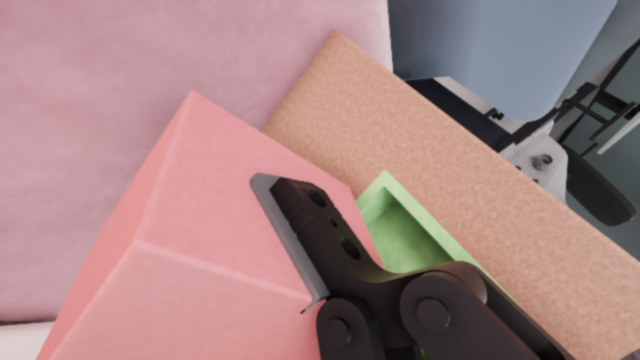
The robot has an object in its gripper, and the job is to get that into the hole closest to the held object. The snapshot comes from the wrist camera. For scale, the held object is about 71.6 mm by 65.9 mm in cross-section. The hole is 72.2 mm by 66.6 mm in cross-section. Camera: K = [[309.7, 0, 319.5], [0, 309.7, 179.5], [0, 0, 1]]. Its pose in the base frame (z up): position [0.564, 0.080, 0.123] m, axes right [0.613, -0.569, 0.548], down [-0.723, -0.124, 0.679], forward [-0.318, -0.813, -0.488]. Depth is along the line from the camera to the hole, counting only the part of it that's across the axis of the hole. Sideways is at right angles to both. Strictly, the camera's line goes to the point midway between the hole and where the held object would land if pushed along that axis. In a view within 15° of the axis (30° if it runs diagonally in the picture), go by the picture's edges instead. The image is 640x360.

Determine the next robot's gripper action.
Tilt the object's rear end 26 degrees toward the bottom of the picture and 7 degrees nearer to the camera, pivoting on its leading end. Turn it 4 degrees anticlockwise, as seen from its rear end. Shift the object 12.7 mm toward the bottom of the picture and 17.4 mm nearer to the camera. Then guide it straight in.
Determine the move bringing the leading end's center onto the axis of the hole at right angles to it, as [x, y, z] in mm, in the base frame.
[12.7, 0.0, 17.4]
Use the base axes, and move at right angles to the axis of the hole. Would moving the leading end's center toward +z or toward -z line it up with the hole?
+z
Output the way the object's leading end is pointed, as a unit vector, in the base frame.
[-0.03, -0.89, 0.46]
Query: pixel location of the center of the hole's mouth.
(377, 308)
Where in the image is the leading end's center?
(310, 296)
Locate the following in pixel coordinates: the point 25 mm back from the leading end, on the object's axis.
(257, 279)
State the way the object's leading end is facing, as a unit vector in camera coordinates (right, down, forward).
[0.74, 0.44, 0.51]
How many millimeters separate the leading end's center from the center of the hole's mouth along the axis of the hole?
16.1 mm
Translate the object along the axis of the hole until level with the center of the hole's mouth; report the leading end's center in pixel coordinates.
(332, 290)
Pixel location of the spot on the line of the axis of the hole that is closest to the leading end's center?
(358, 317)
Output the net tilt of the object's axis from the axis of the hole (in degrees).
27 degrees
